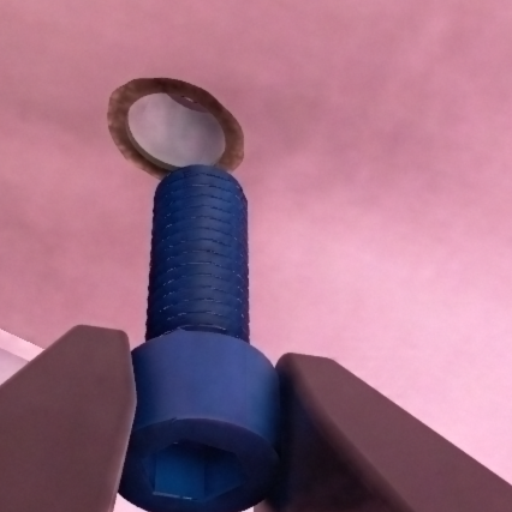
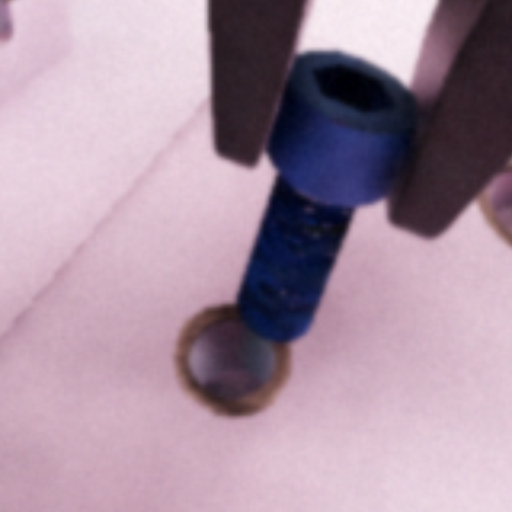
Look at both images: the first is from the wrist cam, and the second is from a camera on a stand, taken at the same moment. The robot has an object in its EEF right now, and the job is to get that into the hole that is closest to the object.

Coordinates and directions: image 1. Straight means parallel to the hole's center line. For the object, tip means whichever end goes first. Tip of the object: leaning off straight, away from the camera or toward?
Away
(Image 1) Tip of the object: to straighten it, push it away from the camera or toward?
Toward
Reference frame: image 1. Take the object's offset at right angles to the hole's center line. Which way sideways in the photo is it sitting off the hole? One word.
right
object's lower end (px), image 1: x=200, y=199
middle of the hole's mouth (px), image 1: x=175, y=133
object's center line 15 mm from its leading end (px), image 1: x=197, y=332
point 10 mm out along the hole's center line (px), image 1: x=142, y=209
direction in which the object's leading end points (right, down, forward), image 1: [-0.02, -0.69, 0.73]
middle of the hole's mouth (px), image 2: x=232, y=355
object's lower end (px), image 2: x=273, y=309
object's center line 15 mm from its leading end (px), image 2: x=312, y=198
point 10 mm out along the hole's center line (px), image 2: x=230, y=287
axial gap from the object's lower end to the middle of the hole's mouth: 7.4 mm
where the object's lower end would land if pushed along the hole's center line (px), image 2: x=273, y=359
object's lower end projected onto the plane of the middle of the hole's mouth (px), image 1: x=222, y=144
